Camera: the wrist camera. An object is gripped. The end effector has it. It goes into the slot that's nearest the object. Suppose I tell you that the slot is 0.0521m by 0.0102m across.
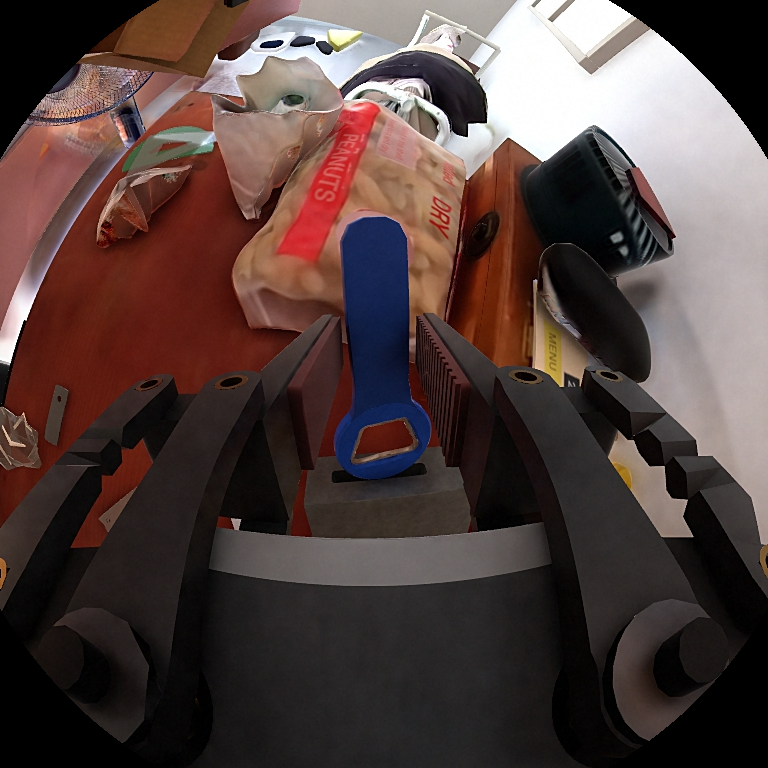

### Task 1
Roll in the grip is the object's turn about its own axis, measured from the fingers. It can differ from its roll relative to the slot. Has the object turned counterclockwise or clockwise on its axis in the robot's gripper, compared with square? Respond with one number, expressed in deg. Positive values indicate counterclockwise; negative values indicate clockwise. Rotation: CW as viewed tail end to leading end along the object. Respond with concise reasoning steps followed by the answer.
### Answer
Across its leading end, its midline runs from [370, 478] to [400, 470]
Square in the fingers, that would run from [370, 474] to [401, 473]
So it's rolled about 17° counterclockwise
Final answer: 17
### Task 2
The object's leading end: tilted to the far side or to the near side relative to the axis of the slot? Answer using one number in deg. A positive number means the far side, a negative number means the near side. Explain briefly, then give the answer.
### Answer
If it were straight, the object would be seen about 49° from end-on
It's seen about 43° from end-on
Its tail end leans 49 - 43 = 6° to the near side, so its leading end points to the far side
Final answer: 6
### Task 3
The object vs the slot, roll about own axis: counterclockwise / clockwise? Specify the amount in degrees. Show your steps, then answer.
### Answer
Across its leading end, its midline runs from [370, 478] to [400, 470]
Matched to the slot, that would run from [370, 475] to [401, 472]
So it's rolled about 11° counterclockwise
Final answer: Counterclockwise, 11 degrees
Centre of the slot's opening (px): [379, 473]
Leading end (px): [385, 474]
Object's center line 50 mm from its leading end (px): [381, 396]
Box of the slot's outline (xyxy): [331, 462, 427, 483]
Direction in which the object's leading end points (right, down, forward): [0.04, 0.86, 0.50]
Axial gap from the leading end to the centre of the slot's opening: 0.8 mm
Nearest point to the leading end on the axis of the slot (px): [379, 472]
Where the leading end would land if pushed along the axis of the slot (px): [385, 475]
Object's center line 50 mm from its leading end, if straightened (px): [383, 390]
